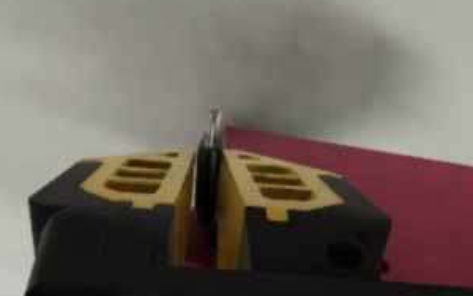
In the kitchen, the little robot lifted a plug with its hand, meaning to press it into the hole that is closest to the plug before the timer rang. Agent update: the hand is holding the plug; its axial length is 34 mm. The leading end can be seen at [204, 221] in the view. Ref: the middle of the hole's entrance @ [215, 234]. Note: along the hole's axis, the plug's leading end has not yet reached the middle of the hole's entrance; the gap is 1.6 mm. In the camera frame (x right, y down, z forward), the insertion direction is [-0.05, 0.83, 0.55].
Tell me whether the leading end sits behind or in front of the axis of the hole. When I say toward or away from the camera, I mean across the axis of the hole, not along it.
Behind
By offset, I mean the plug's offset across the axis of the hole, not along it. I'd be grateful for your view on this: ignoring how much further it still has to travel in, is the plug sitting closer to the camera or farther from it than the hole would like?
farther
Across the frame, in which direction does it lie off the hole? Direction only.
left
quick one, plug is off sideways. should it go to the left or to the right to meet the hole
to the right
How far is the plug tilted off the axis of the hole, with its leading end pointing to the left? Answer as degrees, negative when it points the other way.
0
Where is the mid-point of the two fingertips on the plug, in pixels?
[208, 173]
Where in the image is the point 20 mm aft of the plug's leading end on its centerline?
[210, 162]
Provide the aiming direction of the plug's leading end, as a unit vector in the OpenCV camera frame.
[-0.05, 0.82, 0.57]
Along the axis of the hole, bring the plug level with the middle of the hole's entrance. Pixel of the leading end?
[204, 225]
